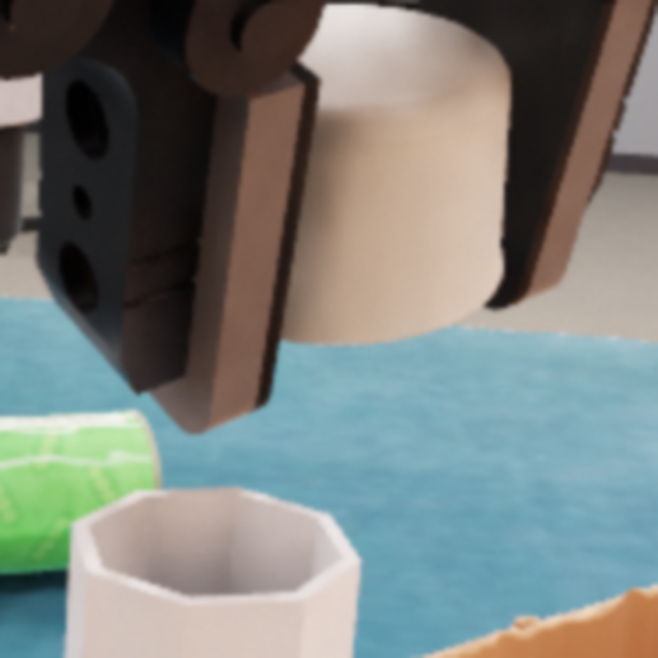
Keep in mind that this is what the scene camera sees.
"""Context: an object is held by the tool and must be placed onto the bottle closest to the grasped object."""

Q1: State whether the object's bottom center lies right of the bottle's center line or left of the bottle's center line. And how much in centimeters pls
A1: 0.90 cm right
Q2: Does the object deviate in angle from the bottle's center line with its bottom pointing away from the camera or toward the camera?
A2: Away
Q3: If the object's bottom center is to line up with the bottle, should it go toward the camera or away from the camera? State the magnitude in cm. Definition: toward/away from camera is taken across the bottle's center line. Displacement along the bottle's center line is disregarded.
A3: 1.53 cm toward
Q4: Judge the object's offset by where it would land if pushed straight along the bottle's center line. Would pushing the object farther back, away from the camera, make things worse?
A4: Yes
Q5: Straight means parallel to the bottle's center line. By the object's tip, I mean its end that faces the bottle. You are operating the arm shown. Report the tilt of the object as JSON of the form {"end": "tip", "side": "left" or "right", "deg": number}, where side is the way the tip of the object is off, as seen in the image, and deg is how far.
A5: {"end": "tip", "side": "right", "deg": 4}
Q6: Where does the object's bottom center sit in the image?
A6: (334, 261)
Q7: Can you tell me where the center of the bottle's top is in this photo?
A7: (214, 539)
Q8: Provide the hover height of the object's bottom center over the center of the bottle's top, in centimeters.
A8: 2.31
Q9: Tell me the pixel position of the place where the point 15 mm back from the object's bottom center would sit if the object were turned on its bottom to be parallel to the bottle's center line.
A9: (348, 108)
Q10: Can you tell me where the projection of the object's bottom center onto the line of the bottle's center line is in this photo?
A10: (233, 293)
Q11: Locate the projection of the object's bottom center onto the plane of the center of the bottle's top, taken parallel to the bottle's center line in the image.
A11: (314, 485)
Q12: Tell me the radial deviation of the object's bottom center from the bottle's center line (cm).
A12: 1.77
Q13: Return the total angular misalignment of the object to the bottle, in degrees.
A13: 15
